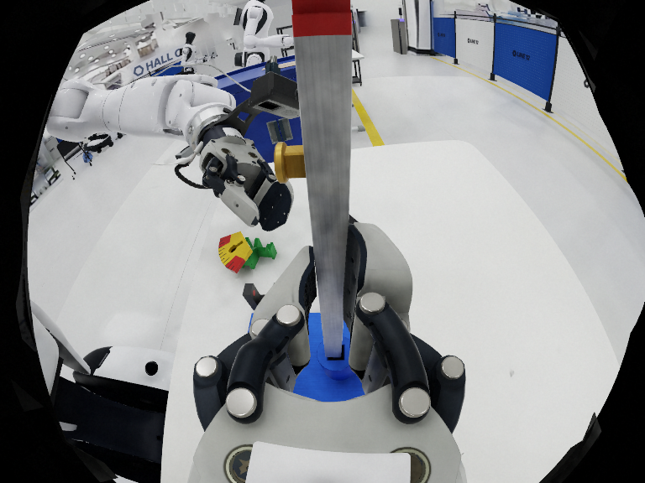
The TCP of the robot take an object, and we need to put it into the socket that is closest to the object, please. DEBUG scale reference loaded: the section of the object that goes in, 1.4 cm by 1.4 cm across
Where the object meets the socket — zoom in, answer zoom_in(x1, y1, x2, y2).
zoom_in(280, 300, 380, 400)
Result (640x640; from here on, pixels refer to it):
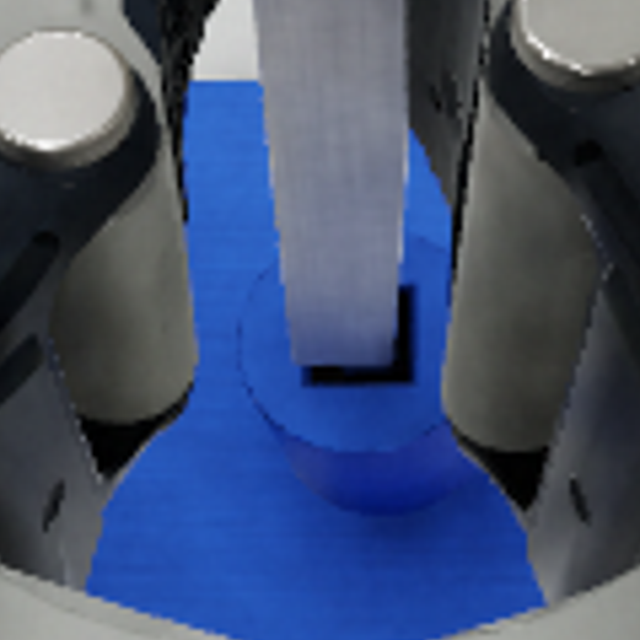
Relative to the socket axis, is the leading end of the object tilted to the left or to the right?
Left
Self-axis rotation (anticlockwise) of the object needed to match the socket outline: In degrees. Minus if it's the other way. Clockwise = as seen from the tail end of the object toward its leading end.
-2
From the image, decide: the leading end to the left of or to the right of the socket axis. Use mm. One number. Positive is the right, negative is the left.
-2
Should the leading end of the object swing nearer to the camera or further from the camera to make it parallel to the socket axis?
Nearer
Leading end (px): [342, 319]
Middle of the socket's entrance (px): [360, 335]
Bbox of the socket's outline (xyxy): [306, 286, 413, 385]
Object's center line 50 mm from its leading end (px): [339, 186]
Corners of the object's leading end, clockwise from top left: [292, 274], [391, 272], [393, 364], [292, 366]
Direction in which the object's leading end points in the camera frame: [0.04, 0.66, 0.75]
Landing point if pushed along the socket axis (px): [348, 336]
